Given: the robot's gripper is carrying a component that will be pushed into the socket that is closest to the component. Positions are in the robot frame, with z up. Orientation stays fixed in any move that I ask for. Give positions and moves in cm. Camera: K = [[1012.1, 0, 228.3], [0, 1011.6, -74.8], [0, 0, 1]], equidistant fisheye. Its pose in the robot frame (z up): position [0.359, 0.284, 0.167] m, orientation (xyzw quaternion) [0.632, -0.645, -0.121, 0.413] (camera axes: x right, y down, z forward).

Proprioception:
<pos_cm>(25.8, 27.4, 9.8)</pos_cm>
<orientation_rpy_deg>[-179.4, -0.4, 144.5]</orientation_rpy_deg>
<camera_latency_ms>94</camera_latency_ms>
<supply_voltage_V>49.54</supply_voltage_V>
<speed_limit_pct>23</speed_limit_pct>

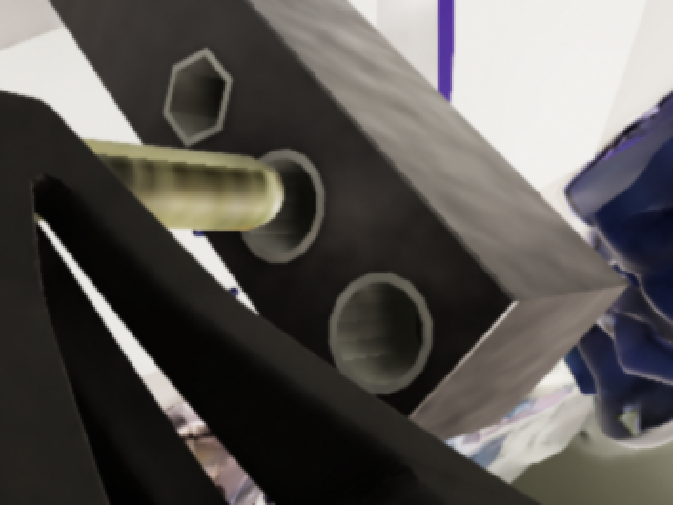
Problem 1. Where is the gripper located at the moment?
(25.8, 27.4, 9.8)

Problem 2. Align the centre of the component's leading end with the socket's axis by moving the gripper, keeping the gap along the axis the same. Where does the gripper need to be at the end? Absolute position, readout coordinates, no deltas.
(25.6, 27.5, 9.8)
